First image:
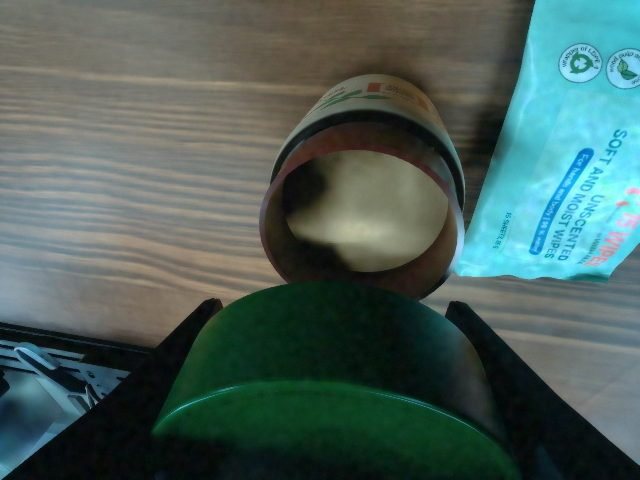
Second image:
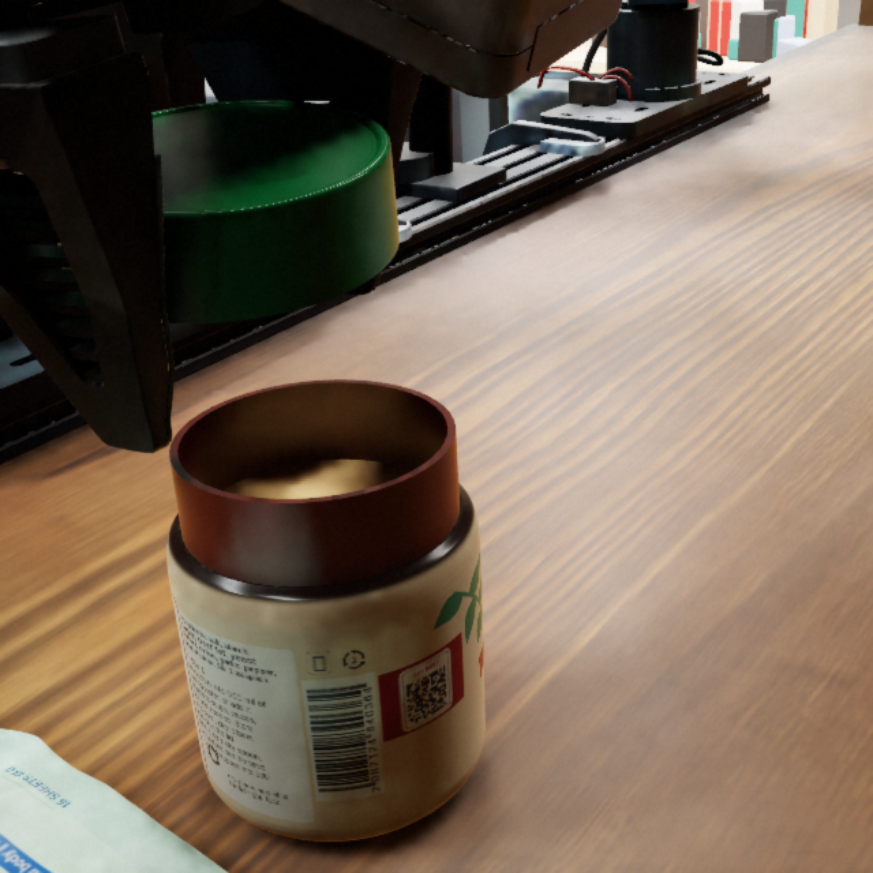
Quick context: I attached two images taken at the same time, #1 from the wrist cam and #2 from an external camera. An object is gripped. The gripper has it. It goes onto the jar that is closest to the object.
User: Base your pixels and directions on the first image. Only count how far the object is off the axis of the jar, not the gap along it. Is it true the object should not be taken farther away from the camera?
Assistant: Yes
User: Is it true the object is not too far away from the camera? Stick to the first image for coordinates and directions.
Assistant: No
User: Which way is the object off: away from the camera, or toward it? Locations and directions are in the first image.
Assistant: away
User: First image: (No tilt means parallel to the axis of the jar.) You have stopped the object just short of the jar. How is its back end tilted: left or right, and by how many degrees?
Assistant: Right, 5°
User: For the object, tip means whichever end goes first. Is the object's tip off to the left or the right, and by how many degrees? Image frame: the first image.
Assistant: The left, 5°
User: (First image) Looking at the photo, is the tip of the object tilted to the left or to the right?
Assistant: To the left.
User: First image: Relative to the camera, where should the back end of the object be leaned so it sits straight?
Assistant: Away from the camera
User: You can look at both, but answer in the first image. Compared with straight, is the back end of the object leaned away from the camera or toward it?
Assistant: Toward the camera
